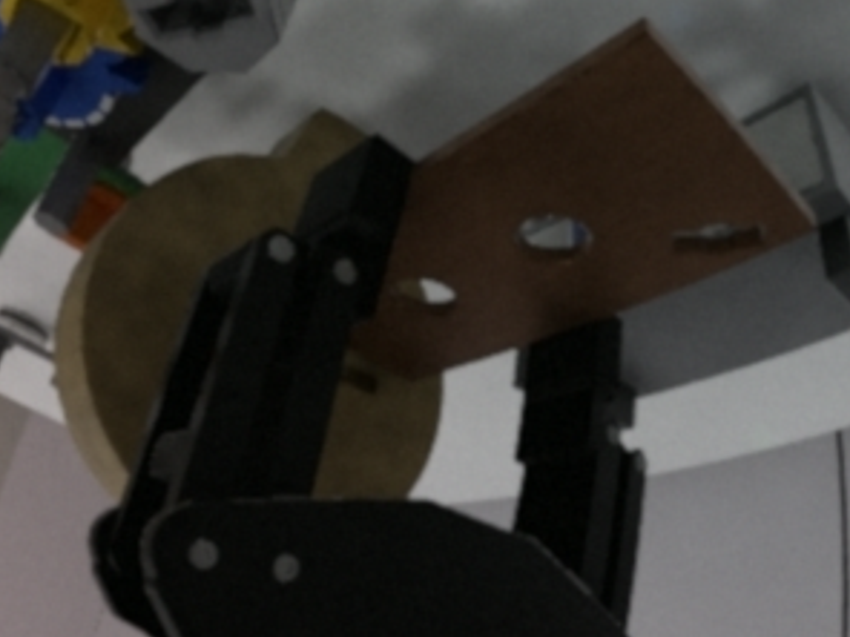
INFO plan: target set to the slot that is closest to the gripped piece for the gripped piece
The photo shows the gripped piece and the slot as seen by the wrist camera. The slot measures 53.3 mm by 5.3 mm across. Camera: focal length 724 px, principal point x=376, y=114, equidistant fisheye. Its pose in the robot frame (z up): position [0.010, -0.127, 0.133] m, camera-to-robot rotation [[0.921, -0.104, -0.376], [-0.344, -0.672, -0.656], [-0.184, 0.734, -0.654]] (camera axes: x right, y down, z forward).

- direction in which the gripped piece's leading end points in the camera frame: [-0.62, 0.45, 0.64]
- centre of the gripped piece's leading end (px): x=329, y=330
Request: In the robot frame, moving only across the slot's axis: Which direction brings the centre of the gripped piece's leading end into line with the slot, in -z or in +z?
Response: +z
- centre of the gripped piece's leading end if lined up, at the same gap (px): x=305, y=341
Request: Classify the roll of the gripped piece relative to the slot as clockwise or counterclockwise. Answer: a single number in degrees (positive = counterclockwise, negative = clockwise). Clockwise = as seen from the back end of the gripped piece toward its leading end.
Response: -4
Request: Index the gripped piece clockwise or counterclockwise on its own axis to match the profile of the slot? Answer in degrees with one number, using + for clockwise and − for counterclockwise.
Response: -4
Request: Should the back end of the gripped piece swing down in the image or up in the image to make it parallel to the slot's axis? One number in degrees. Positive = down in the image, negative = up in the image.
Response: 1
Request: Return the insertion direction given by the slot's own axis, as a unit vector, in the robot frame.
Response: [-0.86, -0.51, 0.00]
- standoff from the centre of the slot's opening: 6.8 mm
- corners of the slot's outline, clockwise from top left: x=194, y=287, x=379, y=377, x=375, y=396, x=186, y=308
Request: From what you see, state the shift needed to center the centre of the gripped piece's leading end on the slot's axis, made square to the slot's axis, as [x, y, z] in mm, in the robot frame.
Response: [-2.8, 4.8, 5.2]
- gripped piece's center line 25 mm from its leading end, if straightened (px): x=398, y=304
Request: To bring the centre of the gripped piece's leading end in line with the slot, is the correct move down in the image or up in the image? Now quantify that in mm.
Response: 0.4 mm down
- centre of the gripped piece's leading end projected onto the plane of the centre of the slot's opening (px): x=313, y=336
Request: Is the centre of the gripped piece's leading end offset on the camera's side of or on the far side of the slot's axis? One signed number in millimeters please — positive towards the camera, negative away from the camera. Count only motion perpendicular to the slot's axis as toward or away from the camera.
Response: -7.6
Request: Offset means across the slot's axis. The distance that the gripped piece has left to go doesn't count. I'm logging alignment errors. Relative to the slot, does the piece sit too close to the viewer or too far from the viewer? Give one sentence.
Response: It sits too far from the viewer.
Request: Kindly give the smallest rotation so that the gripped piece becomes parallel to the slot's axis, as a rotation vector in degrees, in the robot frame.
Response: [1, -1, 0]
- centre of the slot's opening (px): x=289, y=346
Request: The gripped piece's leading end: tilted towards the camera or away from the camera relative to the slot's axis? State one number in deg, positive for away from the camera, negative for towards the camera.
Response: -1
